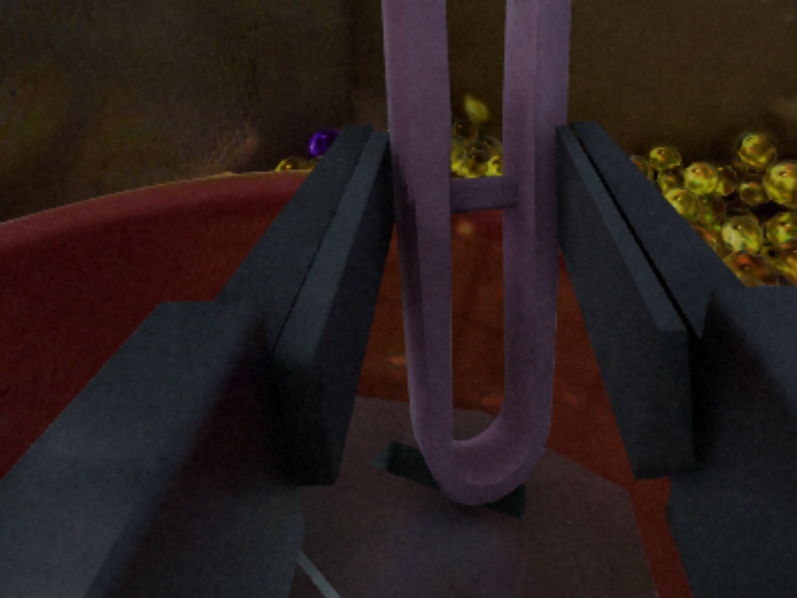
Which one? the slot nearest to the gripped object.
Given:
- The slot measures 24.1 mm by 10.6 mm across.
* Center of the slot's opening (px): [450, 476]
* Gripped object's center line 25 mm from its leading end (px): [480, 315]
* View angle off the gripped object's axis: 52°
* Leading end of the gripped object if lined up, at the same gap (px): [453, 463]
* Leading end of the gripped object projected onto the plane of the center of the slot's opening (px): [478, 493]

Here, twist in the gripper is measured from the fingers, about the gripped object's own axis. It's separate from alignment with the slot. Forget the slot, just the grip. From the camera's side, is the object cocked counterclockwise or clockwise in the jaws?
counterclockwise

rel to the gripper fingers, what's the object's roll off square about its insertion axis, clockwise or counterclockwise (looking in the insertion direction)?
counterclockwise

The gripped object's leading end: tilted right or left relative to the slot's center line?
Right

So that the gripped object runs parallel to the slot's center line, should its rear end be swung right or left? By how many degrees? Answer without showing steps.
12° right

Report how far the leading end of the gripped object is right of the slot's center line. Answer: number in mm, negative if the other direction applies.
4.7

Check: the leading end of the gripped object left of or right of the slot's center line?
Right

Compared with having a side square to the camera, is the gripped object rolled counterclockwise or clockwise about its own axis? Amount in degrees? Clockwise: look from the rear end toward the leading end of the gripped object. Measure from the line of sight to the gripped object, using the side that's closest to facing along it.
24° counterclockwise

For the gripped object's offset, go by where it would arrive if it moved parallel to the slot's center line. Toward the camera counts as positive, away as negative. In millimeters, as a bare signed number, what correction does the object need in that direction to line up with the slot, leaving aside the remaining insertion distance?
-2.7

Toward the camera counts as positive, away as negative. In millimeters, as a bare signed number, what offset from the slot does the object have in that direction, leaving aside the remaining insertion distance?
2.7

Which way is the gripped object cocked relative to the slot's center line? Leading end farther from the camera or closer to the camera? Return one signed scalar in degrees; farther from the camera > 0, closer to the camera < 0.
16

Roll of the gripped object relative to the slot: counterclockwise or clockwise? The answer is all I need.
Counterclockwise

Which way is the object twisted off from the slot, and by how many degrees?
Counterclockwise, 36°
